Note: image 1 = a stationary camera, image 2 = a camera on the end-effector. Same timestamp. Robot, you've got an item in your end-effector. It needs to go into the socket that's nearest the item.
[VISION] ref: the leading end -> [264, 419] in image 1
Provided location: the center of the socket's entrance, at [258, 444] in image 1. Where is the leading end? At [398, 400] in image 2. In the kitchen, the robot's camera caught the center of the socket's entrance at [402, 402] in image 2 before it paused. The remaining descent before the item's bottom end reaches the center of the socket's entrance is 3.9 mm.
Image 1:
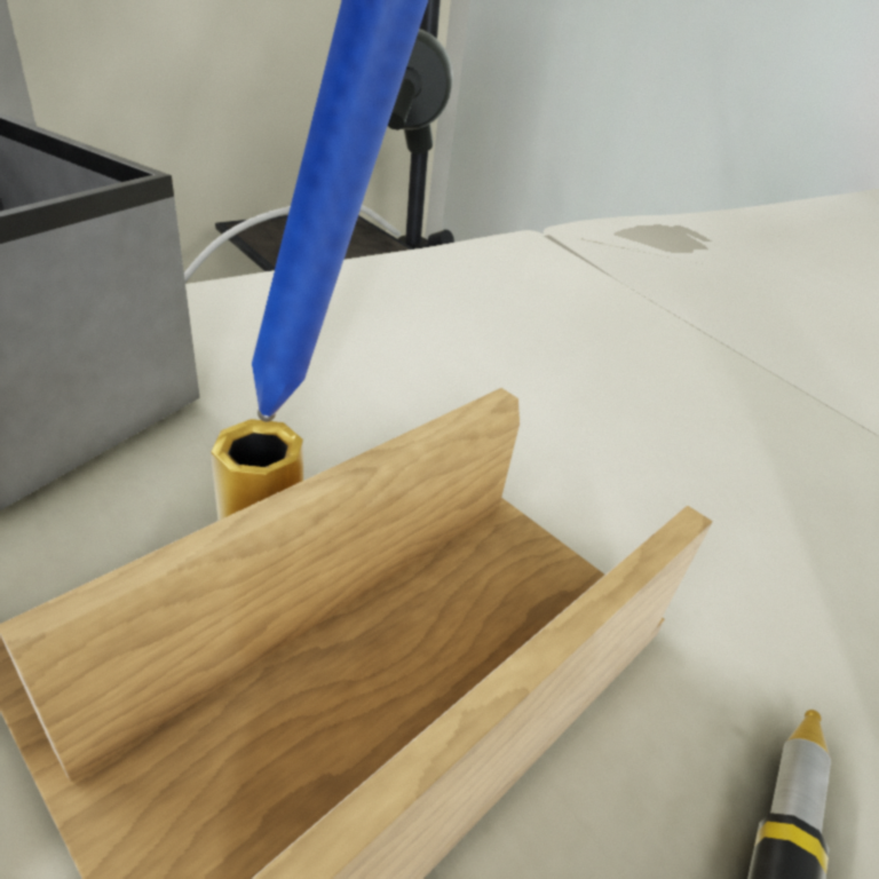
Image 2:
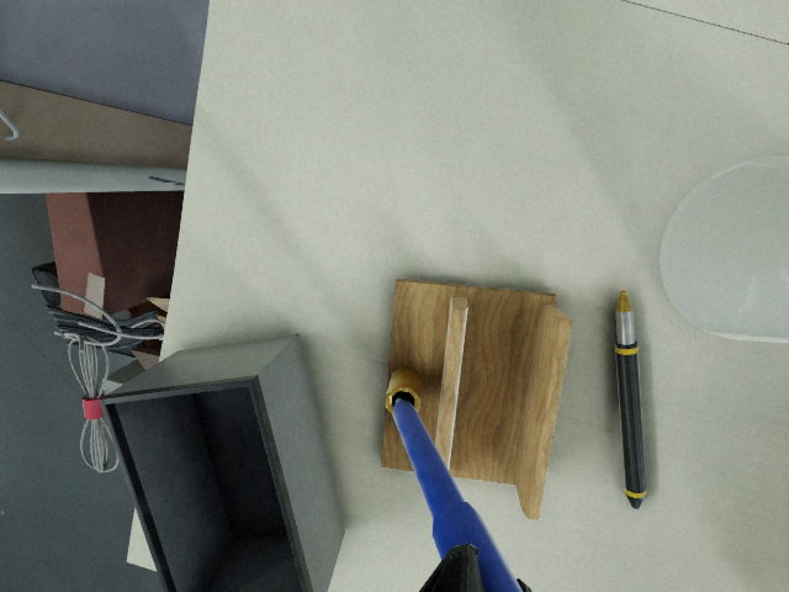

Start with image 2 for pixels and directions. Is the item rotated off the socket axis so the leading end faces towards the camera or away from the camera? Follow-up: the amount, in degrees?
away, 8°
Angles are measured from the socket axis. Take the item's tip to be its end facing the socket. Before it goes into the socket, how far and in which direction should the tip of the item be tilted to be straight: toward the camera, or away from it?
8° toward the camera
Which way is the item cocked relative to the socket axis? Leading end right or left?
left
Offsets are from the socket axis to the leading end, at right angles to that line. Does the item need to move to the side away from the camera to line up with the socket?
Yes
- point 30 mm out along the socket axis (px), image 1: [250, 311]
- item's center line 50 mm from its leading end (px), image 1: [328, 196]
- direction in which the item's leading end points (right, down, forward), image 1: [-0.37, 0.66, 0.65]
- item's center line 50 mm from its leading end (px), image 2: [420, 446]
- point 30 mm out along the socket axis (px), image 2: [396, 433]
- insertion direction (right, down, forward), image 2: [0.11, -0.23, 0.97]
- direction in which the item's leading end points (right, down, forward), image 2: [-0.16, -0.14, 0.98]
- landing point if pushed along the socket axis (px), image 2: [399, 396]
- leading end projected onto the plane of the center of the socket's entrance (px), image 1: [265, 434]
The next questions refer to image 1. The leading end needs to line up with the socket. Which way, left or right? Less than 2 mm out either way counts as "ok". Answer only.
ok
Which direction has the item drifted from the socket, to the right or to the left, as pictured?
It has drifted to the right.
